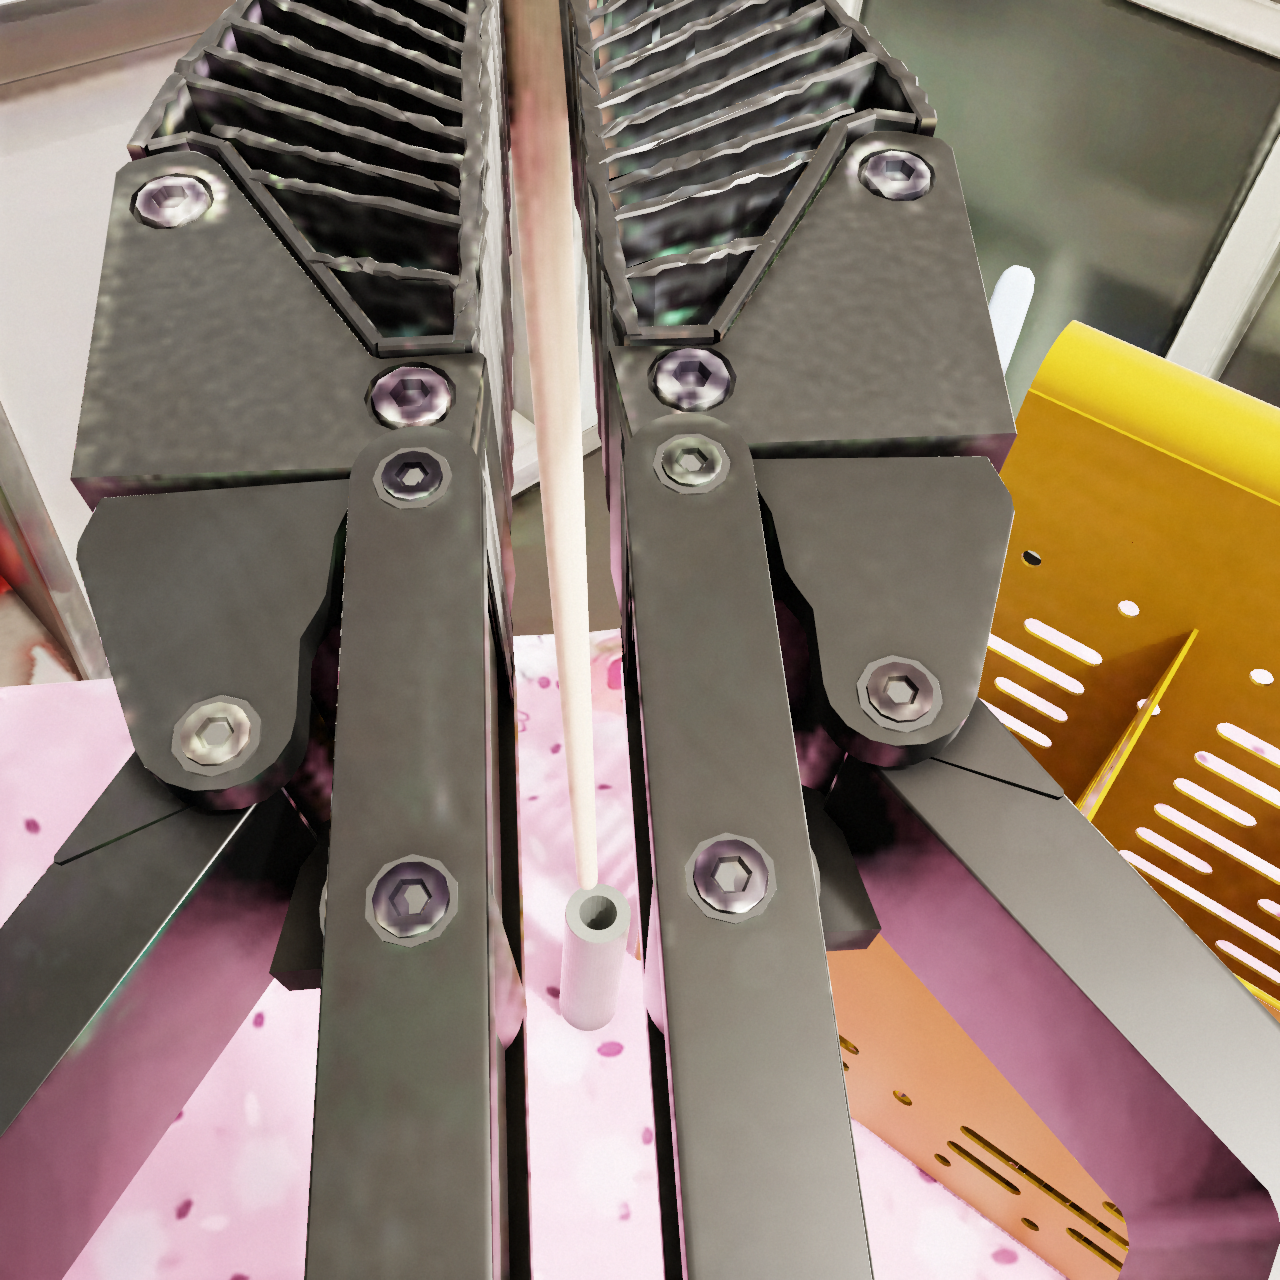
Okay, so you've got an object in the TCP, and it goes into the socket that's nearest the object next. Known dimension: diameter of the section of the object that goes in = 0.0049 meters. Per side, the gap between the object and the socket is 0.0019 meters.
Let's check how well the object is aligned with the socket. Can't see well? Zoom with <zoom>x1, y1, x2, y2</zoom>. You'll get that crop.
<zoom>530, 810, 690, 970</zoom>
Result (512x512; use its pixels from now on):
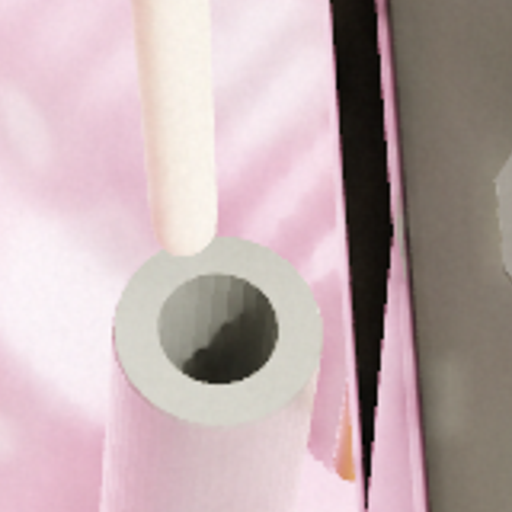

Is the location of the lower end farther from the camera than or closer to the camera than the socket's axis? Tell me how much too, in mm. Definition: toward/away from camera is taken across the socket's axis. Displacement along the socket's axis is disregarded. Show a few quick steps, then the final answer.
Lower end at (184, 233), socket at (218, 328)
Gap along the axis ≈ 9.8 mm
Pushed straight in, it lands at (178, 300)
Its miss has a component of 23.8 px farther from the camera
Scale that way ≈ 12.75 px/mm
Offset = 23.8 / 12.75 = 1.9 mm
=> Farther, 1.9 mm

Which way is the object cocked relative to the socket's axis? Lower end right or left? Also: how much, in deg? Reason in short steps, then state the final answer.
Lower end at (184, 233)
20 mm back along its center line: (174, 83)
If it were straight, that would be at (198, 84)
The difference has a component of 23.5 px left
At about 15.26 px/mm, that's 23.5 / 15.26 = 1.5 mm
Its top leans asin(1.5 / 20) = 4° that way, so its lower end points right
=> Right, 4 degrees

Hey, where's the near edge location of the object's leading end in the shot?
(181, 262)

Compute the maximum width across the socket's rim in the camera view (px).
122 px

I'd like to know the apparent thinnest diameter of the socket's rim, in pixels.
111 px

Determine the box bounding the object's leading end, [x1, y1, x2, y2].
[152, 205, 216, 262]

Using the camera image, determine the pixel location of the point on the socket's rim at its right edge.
(278, 334)

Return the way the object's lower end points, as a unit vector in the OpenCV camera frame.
[0.00, 0.65, 0.76]

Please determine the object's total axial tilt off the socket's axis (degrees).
4 degrees

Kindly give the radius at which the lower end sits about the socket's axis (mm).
3.6 mm
